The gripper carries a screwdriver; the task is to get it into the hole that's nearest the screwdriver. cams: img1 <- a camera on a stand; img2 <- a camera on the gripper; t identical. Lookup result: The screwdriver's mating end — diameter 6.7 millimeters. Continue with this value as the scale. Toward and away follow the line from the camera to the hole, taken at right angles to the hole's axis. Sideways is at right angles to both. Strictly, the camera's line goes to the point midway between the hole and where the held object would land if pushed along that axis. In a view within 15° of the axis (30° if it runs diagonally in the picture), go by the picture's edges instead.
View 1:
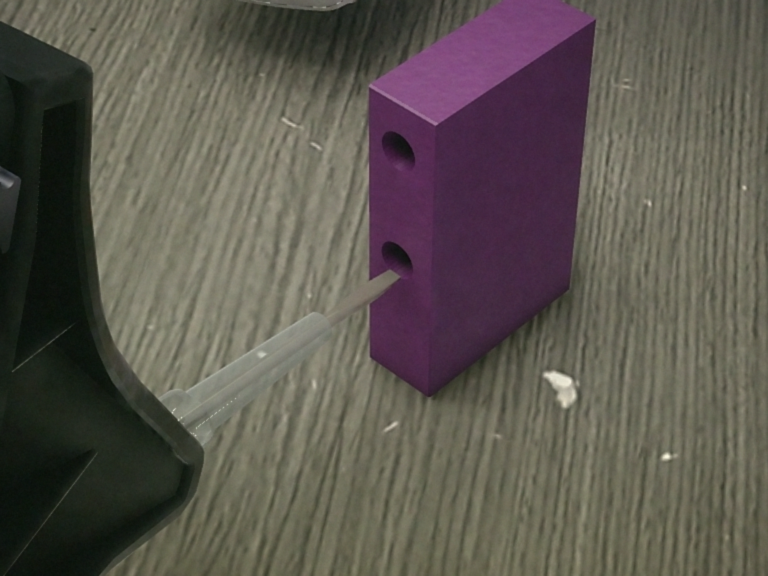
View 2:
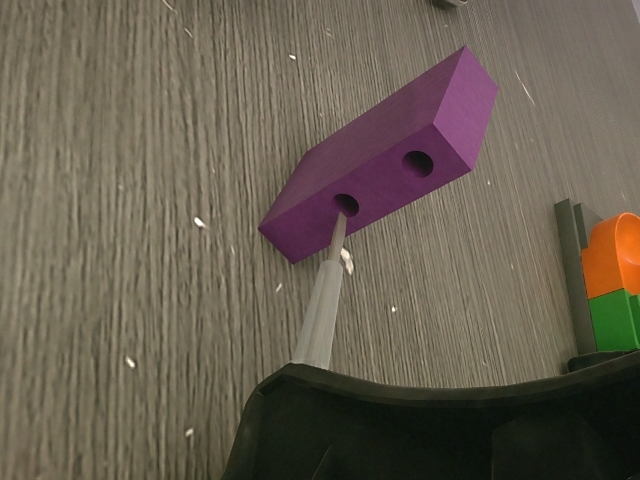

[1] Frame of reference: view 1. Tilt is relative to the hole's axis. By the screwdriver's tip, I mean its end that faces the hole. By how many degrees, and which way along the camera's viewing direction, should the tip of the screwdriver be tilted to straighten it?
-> 10° toward the camera
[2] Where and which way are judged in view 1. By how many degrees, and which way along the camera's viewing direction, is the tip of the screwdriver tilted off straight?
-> 10° away from the camera
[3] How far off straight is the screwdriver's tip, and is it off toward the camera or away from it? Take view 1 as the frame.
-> 10°, away from the camera
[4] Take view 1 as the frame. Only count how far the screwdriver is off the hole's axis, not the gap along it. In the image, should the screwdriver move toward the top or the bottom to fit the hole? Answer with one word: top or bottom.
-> top
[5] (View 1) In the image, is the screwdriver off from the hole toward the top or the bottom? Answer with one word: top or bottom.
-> bottom
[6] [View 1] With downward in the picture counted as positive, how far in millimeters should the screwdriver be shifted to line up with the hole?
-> -2.0 mm
